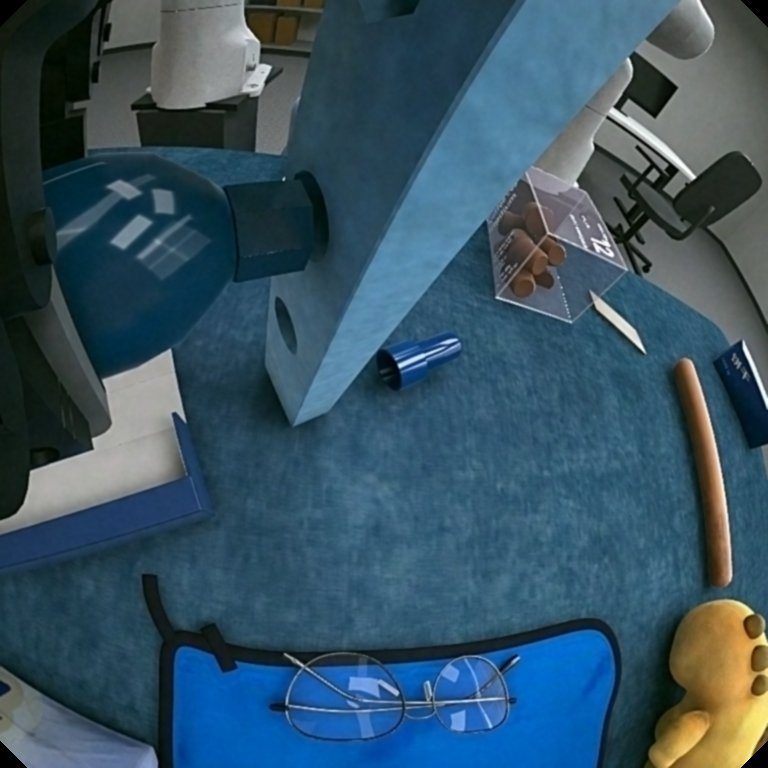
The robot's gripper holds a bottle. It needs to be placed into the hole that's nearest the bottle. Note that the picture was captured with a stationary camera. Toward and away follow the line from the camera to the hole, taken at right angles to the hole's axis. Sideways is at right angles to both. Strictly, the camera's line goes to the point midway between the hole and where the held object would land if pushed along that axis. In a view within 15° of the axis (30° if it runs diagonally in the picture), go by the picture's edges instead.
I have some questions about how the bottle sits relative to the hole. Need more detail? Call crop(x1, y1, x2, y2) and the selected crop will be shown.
crop(20, 0, 420, 400)
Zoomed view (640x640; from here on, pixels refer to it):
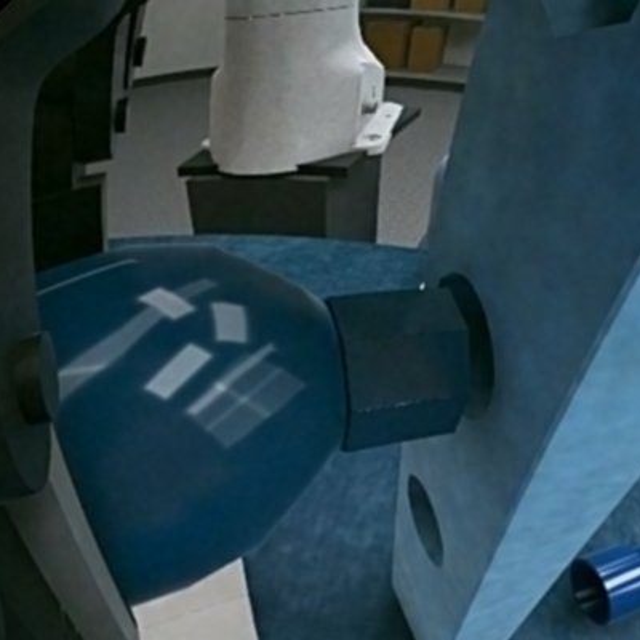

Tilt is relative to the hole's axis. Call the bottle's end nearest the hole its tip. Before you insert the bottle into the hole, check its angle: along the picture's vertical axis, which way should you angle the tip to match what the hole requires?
Up

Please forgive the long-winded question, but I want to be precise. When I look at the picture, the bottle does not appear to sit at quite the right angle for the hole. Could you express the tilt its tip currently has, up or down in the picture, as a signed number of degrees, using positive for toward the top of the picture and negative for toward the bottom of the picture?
-5°

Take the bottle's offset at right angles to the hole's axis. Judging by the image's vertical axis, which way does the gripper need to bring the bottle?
Up

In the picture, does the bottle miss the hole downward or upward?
It misses downward in the picture.

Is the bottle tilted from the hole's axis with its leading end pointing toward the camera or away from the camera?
Away

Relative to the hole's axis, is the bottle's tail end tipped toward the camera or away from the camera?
Toward
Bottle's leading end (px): (440,359)
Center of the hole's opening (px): (460,347)
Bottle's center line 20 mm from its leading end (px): (298,382)
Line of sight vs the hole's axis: 70°
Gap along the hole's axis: 4 mm
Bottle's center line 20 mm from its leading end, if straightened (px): (299,396)
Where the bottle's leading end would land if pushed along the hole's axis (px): (465,354)
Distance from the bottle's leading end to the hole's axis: 2 mm
